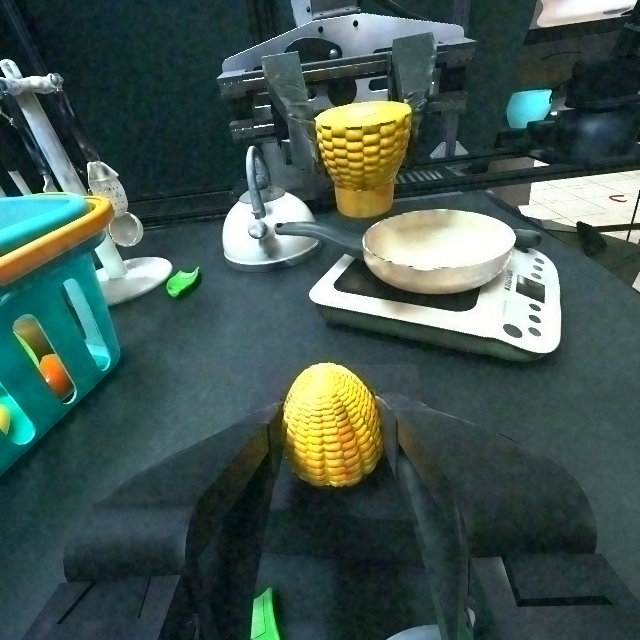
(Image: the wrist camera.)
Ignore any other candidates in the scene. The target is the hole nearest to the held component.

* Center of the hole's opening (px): (333, 442)
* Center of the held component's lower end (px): (333, 439)
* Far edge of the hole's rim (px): (327, 405)
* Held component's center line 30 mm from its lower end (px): (325, 389)
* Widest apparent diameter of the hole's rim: 95 px
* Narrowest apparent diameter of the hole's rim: 84 px
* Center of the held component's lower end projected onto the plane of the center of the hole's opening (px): (336, 461)
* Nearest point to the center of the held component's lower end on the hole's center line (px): (330, 420)
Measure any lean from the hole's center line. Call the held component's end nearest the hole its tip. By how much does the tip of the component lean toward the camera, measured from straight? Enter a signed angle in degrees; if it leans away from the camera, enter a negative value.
-2°
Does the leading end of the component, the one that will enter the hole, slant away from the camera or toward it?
away
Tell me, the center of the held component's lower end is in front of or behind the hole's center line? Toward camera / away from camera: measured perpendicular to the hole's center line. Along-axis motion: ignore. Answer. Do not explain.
In front
